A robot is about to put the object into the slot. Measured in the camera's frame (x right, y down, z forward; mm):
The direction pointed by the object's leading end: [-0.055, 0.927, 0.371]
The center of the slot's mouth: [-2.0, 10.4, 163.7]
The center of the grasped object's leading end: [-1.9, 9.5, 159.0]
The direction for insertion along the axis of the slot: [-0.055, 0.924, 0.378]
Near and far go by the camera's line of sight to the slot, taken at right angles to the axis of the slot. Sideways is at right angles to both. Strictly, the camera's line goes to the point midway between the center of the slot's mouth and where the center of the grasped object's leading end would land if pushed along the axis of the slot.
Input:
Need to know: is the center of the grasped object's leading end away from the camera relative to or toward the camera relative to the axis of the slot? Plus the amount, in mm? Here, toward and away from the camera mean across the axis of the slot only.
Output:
toward, 4 mm
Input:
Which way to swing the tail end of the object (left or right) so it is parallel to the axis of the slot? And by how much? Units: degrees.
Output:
0°
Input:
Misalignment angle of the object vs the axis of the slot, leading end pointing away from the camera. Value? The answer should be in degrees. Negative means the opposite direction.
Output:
0
